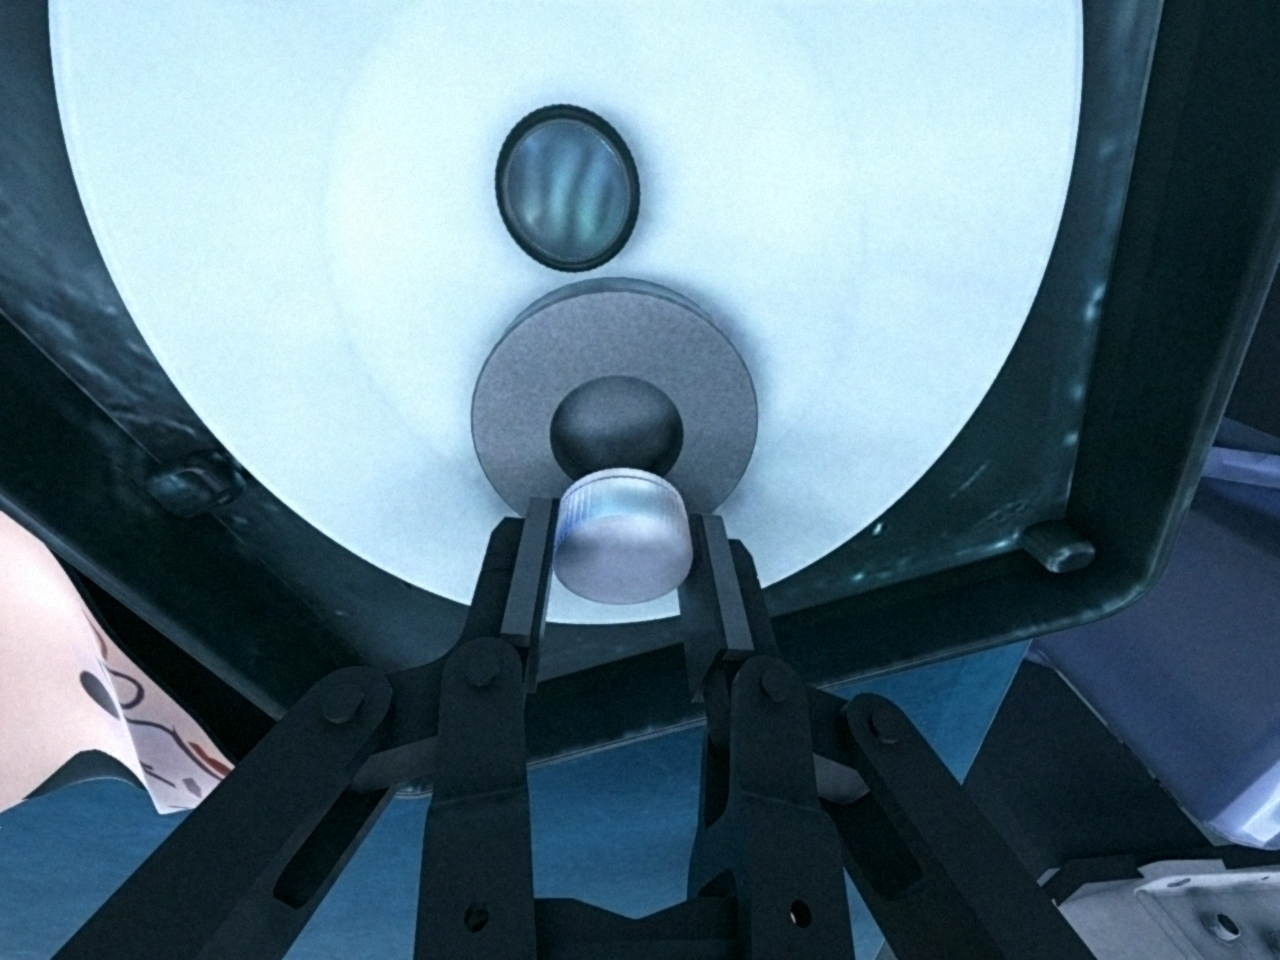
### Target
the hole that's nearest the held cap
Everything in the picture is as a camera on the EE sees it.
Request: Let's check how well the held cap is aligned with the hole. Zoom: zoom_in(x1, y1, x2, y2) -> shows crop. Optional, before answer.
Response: zoom_in(480, 310, 790, 620)
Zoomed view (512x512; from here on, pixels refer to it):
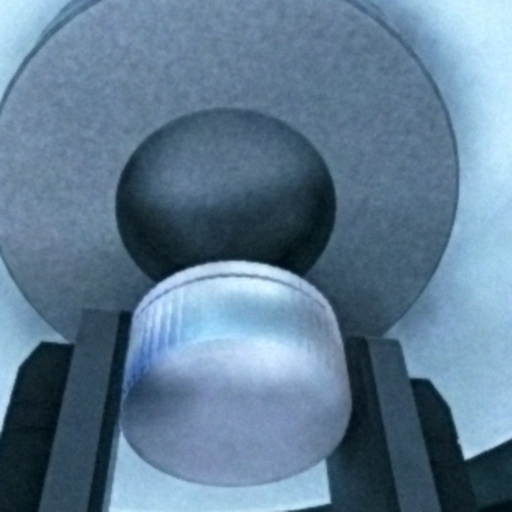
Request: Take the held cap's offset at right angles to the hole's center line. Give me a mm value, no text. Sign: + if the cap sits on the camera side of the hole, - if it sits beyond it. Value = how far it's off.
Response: -14
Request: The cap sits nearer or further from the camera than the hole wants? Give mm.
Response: Further, 14 mm.
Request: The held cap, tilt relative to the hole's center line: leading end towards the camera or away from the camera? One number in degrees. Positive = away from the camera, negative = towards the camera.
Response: -10
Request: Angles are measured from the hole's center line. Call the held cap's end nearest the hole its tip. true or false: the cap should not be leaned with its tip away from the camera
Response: false
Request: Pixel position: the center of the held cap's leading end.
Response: [234, 338]
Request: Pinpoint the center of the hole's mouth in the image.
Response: [226, 213]
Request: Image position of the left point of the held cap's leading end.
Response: [130, 340]
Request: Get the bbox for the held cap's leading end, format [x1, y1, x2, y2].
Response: [129, 260, 338, 403]
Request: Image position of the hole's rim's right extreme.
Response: [336, 208]
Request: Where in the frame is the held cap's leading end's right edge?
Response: [338, 335]
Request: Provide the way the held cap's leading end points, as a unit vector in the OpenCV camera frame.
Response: [-0.03, -0.67, 0.74]
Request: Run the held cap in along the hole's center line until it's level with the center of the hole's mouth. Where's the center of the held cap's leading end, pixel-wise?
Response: [232, 286]
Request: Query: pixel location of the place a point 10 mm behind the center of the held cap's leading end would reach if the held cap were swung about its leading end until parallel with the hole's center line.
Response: [236, 379]
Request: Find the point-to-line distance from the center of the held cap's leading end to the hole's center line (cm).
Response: 1.4
